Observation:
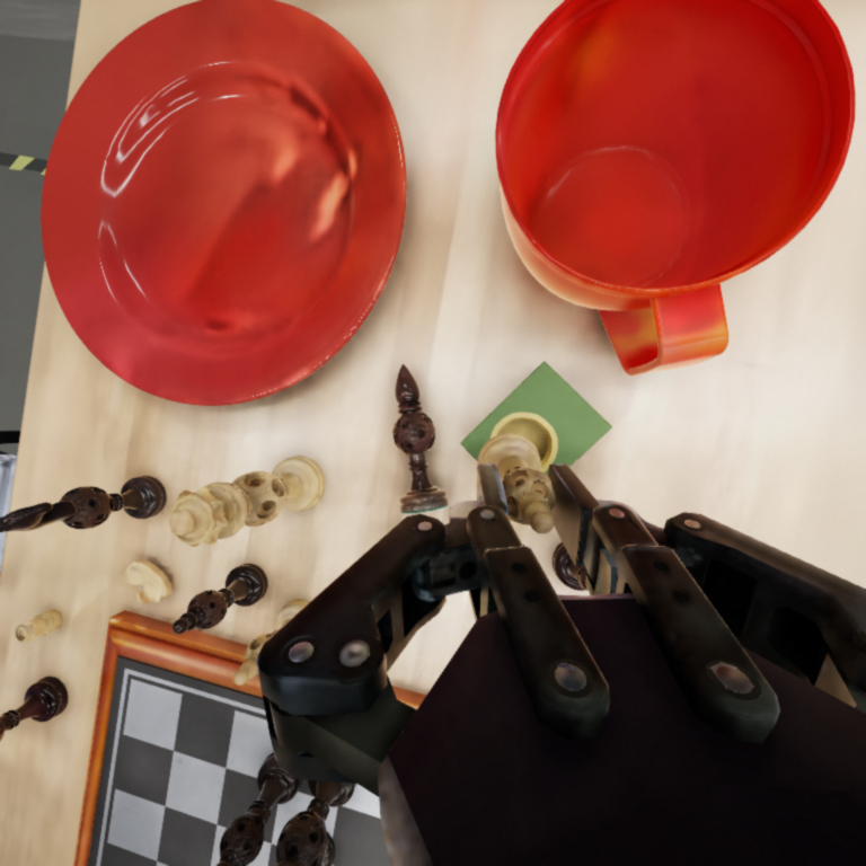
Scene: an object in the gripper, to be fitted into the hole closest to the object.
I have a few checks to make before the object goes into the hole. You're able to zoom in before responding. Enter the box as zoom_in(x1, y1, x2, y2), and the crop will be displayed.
zoom_in(400, 360, 590, 550)
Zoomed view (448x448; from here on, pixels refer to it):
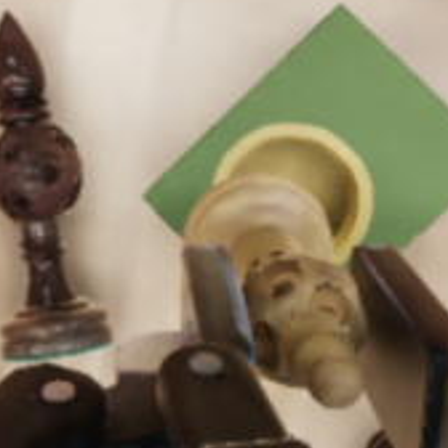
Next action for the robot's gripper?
Tilt the object's tail end 8° left and 13° toward the top of the picture, pivoting on its leading end. Shift the object 9 mm right and 7 mm toward the top of the picture. Then slide it straight in.
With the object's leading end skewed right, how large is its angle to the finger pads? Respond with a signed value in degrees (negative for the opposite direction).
0
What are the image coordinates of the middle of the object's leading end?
(254, 240)
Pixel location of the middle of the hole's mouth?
(290, 201)
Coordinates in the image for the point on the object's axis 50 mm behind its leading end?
(311, 345)
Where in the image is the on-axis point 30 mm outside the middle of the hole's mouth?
(300, 208)
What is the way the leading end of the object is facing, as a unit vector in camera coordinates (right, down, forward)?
[0.01, -0.25, 0.97]
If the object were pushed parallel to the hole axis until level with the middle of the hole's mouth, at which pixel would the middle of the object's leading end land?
(250, 230)
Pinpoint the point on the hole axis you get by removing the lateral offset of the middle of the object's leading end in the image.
(300, 207)
